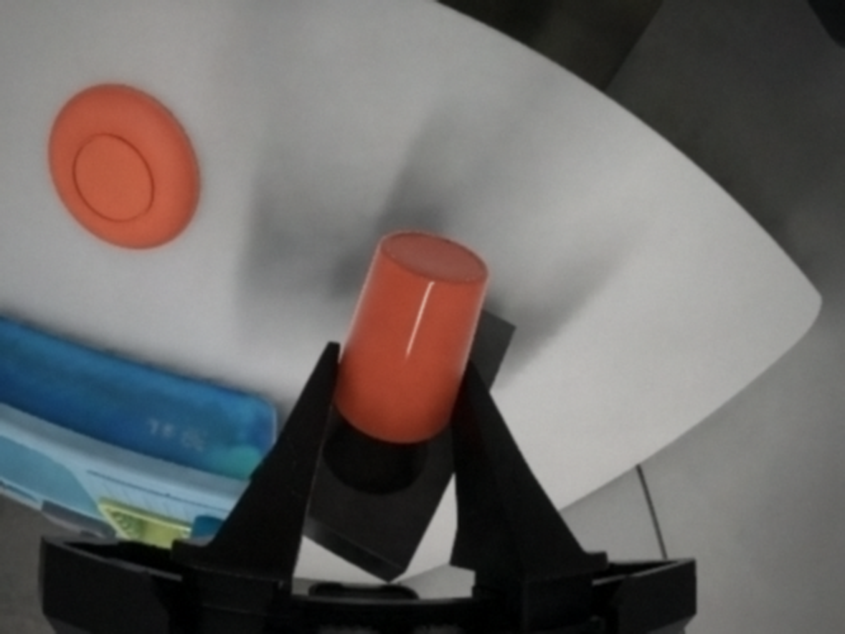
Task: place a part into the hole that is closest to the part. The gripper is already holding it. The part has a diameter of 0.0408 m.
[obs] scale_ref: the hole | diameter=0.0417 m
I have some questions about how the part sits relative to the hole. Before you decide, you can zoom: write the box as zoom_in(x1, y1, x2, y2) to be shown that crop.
zoom_in(210, 170, 590, 550)
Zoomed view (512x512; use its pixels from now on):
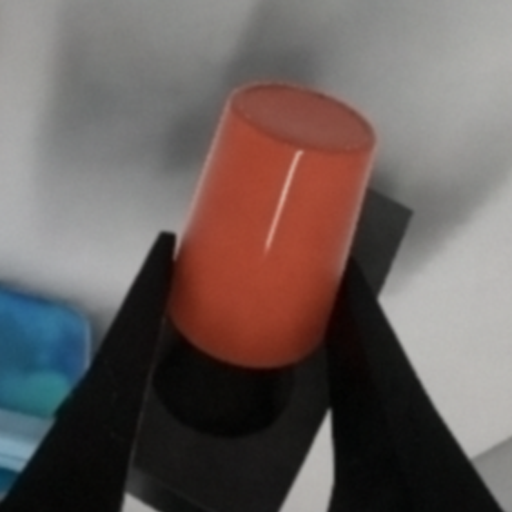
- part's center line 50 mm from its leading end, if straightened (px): [304, 157]
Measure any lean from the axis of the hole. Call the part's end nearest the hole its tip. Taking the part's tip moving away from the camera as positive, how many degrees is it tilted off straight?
-11°
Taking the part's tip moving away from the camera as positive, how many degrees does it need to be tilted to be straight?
11°
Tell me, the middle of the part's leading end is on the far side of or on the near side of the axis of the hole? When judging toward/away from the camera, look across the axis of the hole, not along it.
far side
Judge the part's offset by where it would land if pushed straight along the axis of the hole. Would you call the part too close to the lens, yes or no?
No
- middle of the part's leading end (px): [247, 304]
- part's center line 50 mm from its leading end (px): [300, 127]
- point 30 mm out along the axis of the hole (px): [244, 313]
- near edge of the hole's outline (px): [198, 432]
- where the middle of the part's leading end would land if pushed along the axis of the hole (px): [227, 355]
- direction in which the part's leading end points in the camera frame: [-0.25, 0.81, 0.52]
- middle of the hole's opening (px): [223, 368]
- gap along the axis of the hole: 27 mm
